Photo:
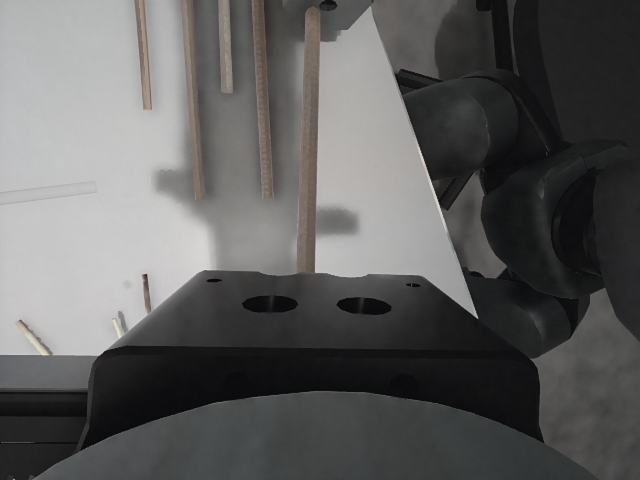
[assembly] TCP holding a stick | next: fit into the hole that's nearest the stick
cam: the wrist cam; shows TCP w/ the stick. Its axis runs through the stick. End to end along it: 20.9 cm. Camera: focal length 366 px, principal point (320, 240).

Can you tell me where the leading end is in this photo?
(312, 13)
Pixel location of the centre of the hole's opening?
(328, 5)
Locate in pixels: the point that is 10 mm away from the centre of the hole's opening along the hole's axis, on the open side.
(329, 25)
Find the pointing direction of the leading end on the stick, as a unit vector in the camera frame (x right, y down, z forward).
[0.01, -0.95, 0.31]
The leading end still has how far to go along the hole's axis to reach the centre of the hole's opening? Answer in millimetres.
3.4 mm
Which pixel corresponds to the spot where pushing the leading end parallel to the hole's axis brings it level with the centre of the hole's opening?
(312, 6)
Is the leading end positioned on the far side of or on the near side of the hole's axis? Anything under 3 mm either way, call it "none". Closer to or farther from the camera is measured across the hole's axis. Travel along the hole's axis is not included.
none
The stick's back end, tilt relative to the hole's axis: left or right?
left
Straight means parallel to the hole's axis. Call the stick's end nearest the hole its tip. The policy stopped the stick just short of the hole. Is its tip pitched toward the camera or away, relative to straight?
Its tip is pitched away from the camera.
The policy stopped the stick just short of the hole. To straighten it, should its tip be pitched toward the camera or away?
Its tip should be pitched toward the camera.
